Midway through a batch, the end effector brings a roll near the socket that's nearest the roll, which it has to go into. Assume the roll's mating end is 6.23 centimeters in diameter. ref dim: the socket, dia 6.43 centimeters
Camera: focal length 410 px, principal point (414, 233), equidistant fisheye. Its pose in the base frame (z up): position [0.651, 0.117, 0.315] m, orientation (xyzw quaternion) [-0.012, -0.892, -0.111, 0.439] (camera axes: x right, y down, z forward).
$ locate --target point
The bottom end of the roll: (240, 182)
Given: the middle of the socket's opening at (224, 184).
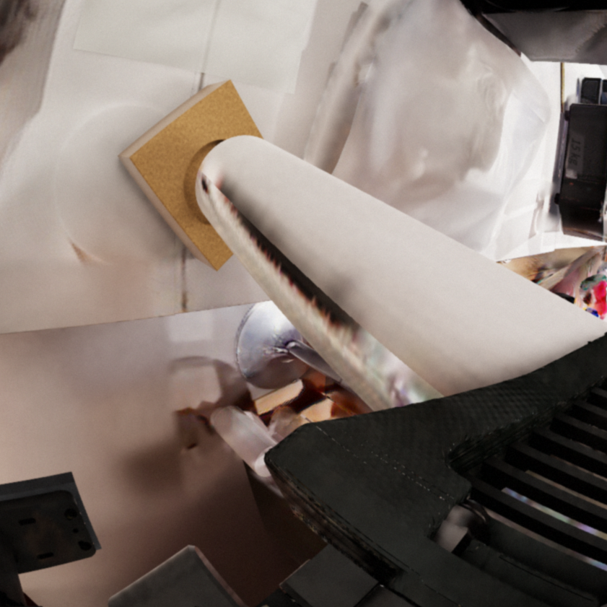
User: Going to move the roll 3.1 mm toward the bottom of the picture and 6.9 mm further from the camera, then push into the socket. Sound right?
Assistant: No. Swing the roll's back end 12° toward the top of the picture and 5° further from the camera, pivoting on its leading end. Then make that move, and slide it straight in.

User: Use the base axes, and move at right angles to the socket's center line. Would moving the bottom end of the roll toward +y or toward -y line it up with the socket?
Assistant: +y

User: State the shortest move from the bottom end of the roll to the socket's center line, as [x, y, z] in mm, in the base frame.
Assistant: [-6.0, 4.5, 0.0]

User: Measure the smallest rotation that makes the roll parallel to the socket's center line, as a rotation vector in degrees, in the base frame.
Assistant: [11, -8, 0]

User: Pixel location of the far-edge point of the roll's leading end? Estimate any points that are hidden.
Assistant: (281, 192)

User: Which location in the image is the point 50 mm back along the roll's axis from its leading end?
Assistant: (271, 209)

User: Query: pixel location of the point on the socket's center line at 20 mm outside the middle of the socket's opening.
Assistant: (236, 186)

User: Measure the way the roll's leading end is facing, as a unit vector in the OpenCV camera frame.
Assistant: [-0.67, -0.38, 0.64]

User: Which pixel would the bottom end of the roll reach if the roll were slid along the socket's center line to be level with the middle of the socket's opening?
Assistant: (216, 178)
